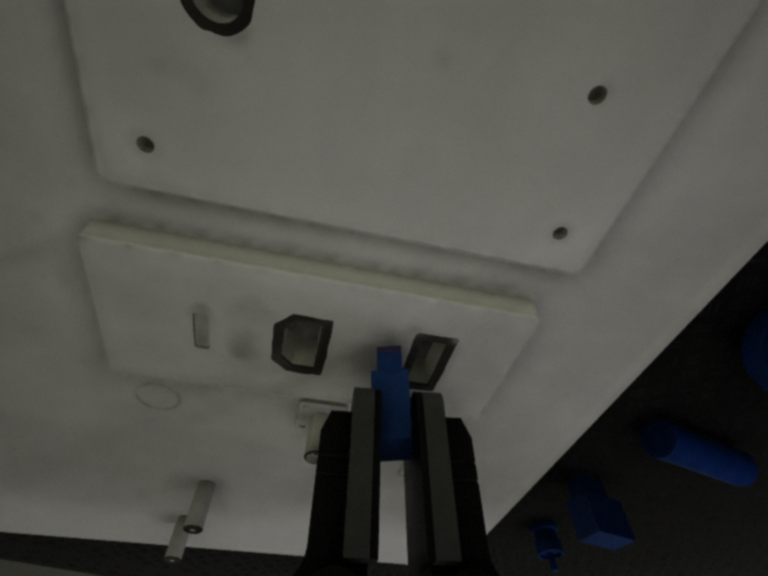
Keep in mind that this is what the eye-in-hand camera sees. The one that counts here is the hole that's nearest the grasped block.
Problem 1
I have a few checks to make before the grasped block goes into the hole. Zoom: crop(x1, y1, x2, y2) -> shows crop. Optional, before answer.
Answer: crop(310, 290, 520, 500)
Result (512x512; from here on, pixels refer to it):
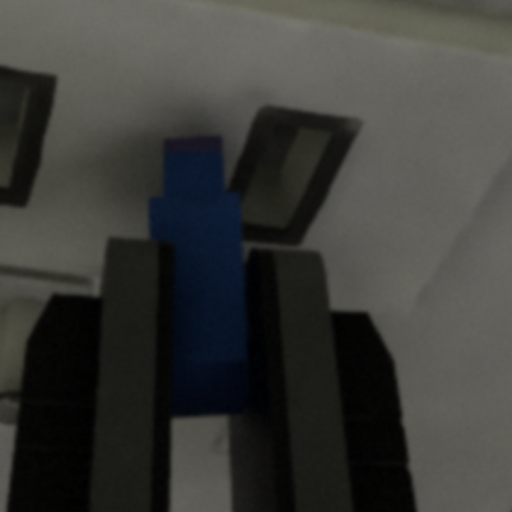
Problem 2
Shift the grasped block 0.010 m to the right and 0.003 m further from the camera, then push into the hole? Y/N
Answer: No. Turn the grasped block 18° clockwise, as seen from its tail end. Then make that move, and slide it straight in.
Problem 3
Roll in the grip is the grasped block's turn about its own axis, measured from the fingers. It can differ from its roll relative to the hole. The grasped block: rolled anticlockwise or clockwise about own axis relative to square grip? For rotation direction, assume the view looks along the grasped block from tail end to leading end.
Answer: anticlockwise
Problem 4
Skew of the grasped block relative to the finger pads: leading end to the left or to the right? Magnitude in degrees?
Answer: 0°
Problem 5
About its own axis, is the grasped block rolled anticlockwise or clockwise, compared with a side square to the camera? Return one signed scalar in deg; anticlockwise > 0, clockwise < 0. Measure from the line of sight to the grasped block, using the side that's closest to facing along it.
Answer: 2
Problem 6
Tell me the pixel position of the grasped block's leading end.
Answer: [198, 190]
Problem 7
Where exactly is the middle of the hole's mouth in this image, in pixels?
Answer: [281, 181]
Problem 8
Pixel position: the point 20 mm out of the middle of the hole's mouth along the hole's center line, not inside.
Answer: [296, 325]
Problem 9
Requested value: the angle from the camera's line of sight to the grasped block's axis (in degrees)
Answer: 49°
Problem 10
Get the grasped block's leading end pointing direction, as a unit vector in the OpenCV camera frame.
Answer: [-0.01, -0.63, 0.78]
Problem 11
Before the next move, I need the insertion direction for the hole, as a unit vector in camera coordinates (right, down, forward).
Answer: [-0.01, -0.64, 0.77]
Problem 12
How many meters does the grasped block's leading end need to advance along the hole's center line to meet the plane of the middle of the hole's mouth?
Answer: 0.003 m
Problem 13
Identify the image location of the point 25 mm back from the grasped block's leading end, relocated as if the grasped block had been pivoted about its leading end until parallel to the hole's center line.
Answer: [202, 385]
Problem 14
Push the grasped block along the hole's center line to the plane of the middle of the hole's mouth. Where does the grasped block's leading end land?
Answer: [197, 170]
